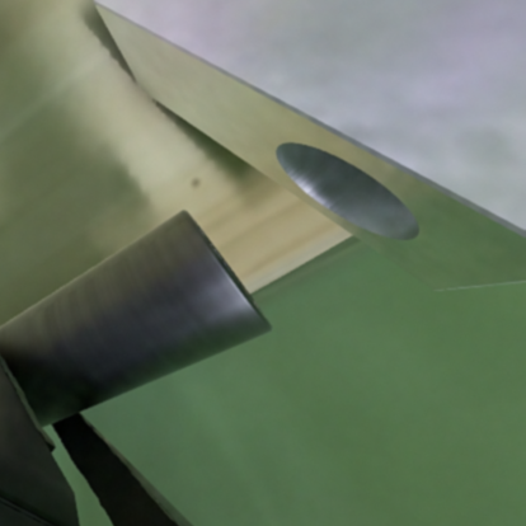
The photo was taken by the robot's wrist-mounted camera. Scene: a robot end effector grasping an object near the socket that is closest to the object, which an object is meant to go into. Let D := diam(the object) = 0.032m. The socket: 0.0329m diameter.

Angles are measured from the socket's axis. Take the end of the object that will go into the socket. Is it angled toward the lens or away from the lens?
Toward the lens

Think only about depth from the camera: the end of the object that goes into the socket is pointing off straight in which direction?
Toward the camera

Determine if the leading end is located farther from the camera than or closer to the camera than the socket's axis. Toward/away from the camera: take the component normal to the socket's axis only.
Closer

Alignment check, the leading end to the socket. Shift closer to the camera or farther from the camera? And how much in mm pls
Farther, 13.6 mm

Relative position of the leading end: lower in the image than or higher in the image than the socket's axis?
Higher

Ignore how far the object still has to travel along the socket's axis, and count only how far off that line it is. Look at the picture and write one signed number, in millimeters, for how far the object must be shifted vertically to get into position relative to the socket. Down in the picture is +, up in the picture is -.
+2.3 mm

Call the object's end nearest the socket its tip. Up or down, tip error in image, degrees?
Down 11°
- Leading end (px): [227, 264]
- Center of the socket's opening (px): [337, 190]
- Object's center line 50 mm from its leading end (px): [62, 352]
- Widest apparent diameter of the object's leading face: 151 px
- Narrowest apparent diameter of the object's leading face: 2 px
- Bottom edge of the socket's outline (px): [410, 239]
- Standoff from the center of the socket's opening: 29.3 mm
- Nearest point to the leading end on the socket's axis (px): [234, 272]
